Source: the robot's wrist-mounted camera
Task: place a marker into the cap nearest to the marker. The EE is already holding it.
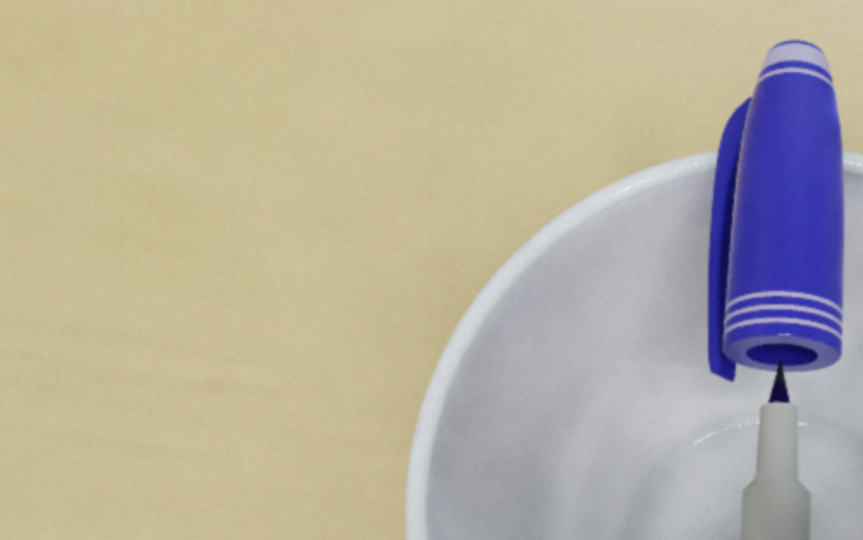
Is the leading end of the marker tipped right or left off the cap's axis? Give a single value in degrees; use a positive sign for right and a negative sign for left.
-1

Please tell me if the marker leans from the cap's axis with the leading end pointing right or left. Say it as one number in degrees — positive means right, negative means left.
-1

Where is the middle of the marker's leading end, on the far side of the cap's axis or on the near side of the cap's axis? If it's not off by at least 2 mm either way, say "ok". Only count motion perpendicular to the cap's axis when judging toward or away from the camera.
near side

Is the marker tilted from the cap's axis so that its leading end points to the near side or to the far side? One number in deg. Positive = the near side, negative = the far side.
-5
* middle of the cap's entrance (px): (782, 354)
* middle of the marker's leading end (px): (780, 358)
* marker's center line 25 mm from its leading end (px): (775, 520)
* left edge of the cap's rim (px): (746, 353)
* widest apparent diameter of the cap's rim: 72 px
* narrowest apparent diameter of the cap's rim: 22 px
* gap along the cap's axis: 2 mm
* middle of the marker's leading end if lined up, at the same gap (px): (781, 364)
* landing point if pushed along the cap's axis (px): (781, 348)
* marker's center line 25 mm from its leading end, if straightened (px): (773, 523)
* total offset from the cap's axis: 3 mm
